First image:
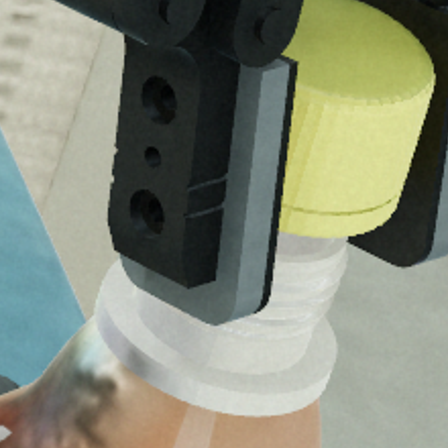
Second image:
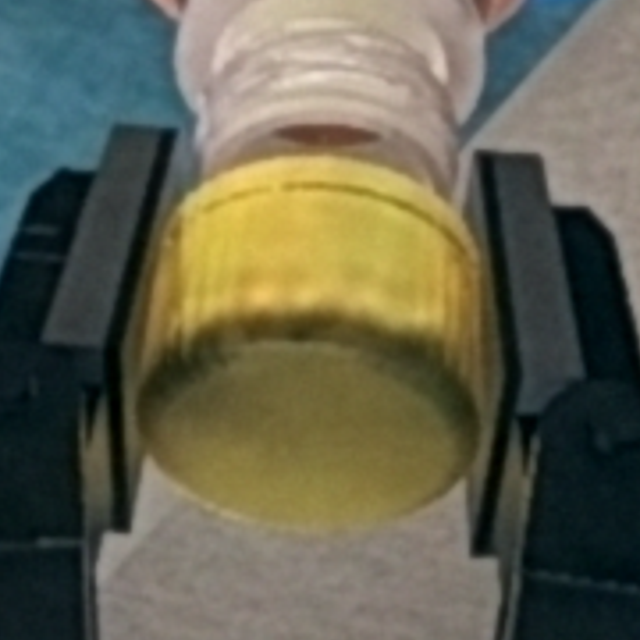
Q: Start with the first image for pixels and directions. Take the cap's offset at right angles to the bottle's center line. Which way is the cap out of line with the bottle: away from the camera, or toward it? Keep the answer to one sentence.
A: It is out of line toward the camera.
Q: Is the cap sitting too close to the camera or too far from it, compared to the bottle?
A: Too close
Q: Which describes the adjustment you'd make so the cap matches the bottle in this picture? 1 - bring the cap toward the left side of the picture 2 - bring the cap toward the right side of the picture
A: 1
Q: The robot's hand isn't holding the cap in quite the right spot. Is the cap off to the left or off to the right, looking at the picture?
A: It's off to the right.
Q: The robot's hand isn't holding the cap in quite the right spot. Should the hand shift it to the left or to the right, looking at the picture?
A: It should shift it to the left.
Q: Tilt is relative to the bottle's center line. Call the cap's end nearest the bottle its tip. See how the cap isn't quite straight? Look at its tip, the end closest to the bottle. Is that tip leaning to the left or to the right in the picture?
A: Right
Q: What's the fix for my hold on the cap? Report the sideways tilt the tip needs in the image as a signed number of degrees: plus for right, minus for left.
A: -2°
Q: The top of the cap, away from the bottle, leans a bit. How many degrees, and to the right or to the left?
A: 2° to the left
